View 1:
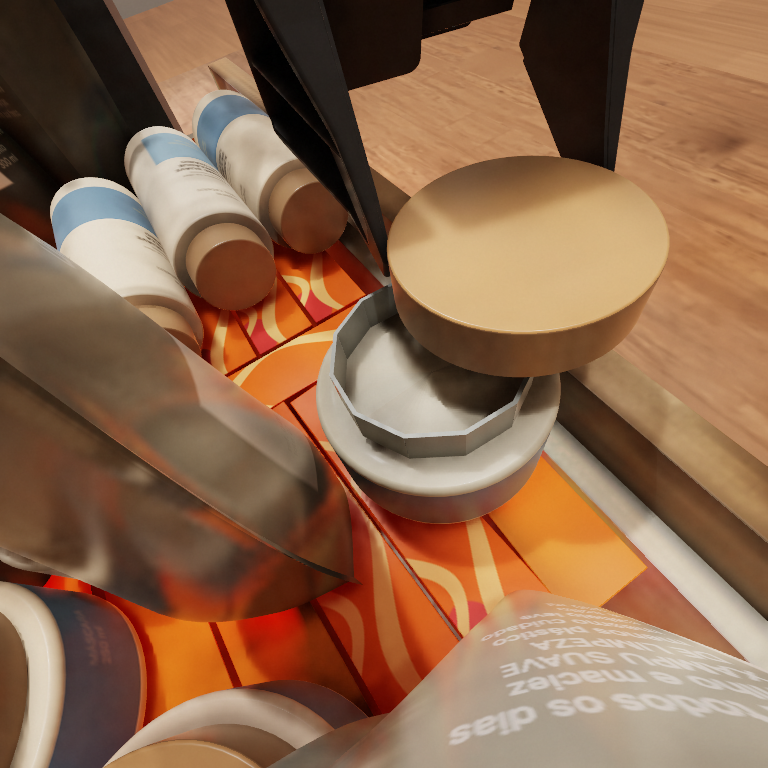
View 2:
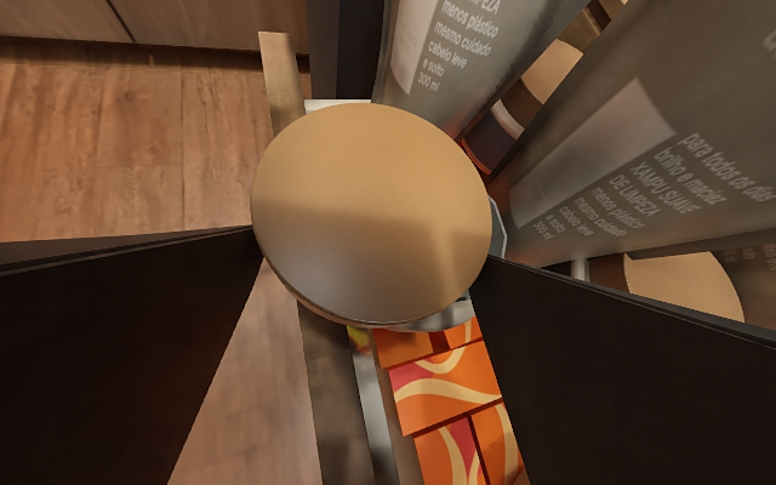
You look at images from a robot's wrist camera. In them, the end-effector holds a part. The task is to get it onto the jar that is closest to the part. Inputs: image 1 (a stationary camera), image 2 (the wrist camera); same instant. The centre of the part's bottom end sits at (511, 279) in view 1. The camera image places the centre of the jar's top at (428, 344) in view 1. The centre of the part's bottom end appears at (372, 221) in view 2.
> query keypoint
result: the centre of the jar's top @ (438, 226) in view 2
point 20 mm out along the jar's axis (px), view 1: (424, 302)
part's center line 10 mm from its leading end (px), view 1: (514, 255)
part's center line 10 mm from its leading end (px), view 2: (377, 210)
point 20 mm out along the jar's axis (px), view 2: (459, 206)
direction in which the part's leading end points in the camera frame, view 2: [-0.23, 0.32, 0.92]
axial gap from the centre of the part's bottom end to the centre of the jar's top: 11 mm
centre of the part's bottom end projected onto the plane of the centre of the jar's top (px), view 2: (368, 231)
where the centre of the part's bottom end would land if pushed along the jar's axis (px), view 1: (508, 302)
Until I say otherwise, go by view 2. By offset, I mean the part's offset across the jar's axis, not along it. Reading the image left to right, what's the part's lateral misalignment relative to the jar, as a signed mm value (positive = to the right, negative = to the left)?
-32 mm
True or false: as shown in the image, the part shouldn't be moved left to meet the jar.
True
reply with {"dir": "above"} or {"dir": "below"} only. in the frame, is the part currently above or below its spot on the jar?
{"dir": "below"}
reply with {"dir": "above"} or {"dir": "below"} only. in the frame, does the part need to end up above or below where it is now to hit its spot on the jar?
{"dir": "above"}
